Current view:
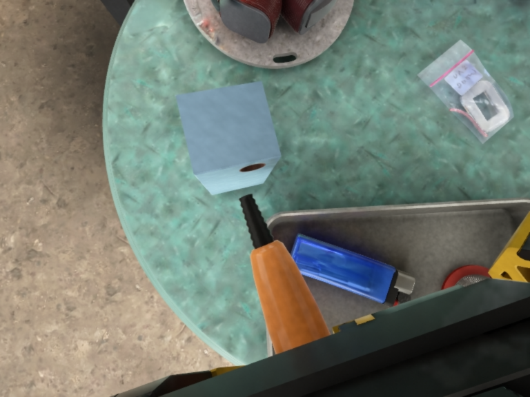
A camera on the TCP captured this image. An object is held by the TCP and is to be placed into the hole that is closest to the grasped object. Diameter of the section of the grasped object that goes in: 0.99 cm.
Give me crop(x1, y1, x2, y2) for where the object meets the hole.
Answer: crop(160, 120, 320, 280)
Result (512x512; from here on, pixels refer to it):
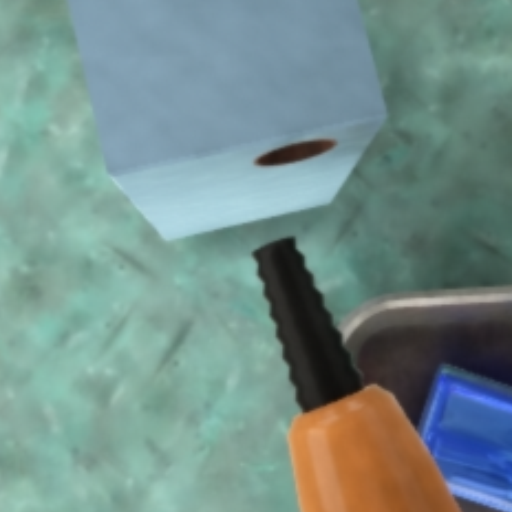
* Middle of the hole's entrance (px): (295,153)
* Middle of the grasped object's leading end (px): (272,243)
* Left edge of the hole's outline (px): (256,162)
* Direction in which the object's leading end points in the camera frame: [-0.37, -0.92, 0.15]
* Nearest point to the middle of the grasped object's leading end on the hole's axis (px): (315,234)
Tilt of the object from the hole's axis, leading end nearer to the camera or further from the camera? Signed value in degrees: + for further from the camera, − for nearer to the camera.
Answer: 5
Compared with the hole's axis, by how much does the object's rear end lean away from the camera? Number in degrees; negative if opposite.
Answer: -5
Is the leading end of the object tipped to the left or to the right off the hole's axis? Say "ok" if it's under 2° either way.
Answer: Left
